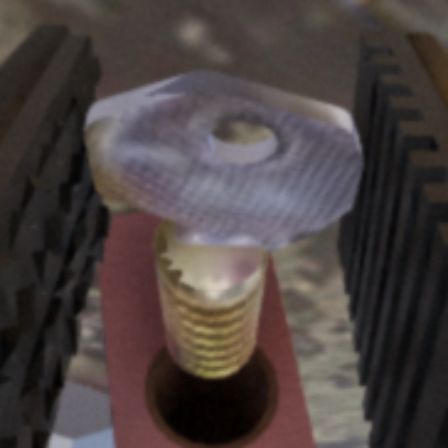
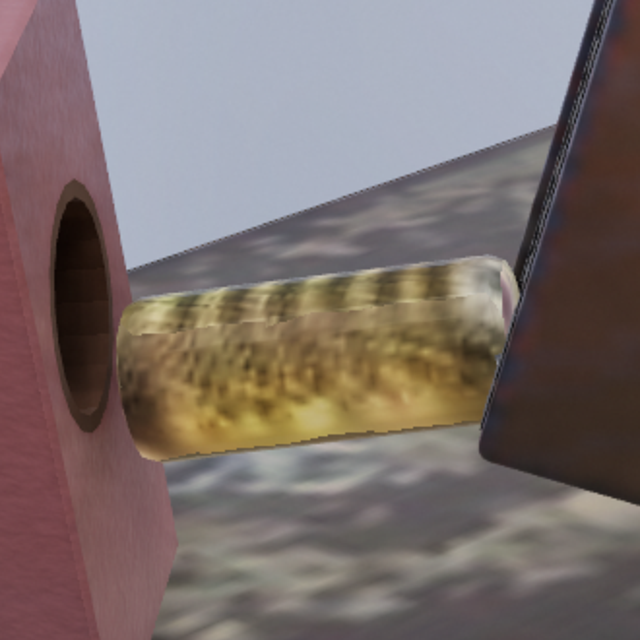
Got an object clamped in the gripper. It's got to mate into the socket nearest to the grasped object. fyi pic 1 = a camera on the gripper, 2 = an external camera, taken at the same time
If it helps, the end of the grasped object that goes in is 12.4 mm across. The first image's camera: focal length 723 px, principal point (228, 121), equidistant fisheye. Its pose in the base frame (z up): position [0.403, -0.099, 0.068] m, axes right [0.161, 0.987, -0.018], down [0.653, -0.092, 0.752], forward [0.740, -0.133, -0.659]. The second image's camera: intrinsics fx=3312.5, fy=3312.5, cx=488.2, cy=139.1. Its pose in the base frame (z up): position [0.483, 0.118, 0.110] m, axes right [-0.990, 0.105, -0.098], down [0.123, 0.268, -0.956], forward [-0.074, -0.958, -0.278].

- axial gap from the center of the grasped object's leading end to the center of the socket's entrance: 0.27 cm
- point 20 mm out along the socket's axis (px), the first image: (216, 329)
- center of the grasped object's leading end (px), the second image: (130, 382)
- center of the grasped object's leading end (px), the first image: (210, 339)
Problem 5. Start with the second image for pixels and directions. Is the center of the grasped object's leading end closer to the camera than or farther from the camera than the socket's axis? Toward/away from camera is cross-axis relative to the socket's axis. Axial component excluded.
farther
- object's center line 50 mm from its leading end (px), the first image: (212, 113)
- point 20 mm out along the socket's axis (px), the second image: (348, 290)
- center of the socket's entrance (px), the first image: (211, 389)
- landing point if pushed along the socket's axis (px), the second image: (95, 384)
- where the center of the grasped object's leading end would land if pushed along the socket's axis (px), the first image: (210, 347)
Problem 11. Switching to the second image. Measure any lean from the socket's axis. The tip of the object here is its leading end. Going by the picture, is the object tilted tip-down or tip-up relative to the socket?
tip-down
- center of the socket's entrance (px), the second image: (82, 306)
